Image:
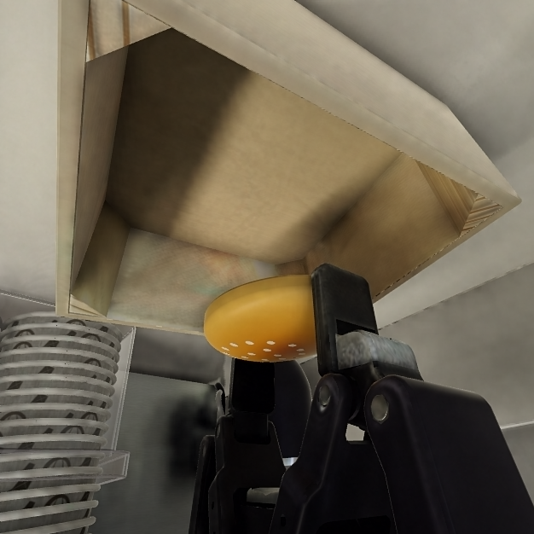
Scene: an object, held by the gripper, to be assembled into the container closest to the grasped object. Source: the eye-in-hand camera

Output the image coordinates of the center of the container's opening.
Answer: (257, 267)

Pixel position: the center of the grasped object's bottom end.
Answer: (282, 311)

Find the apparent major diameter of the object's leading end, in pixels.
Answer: 154

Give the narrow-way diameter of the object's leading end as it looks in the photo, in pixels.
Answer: 63

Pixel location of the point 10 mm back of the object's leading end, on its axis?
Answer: (285, 333)

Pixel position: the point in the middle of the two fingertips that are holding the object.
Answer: (286, 301)

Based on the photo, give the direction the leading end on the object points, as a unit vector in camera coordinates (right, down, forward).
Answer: [-0.10, -0.85, 0.51]

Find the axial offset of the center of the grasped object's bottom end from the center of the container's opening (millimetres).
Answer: 6.0

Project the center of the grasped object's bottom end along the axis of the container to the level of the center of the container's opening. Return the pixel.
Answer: (281, 300)

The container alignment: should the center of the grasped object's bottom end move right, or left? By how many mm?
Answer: 8.3 mm left

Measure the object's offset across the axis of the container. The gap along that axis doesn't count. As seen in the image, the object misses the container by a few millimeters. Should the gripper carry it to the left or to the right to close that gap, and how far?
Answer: To the left, 8.3 mm

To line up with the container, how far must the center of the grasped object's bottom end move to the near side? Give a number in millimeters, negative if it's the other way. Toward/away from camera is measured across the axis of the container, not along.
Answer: 27.2

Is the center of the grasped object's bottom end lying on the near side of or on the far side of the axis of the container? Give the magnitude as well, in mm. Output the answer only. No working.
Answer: 27.2 mm to the far side

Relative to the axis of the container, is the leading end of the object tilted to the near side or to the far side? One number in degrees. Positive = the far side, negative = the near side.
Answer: -4

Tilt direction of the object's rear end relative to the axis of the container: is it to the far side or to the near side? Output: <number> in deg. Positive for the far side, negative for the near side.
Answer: 4
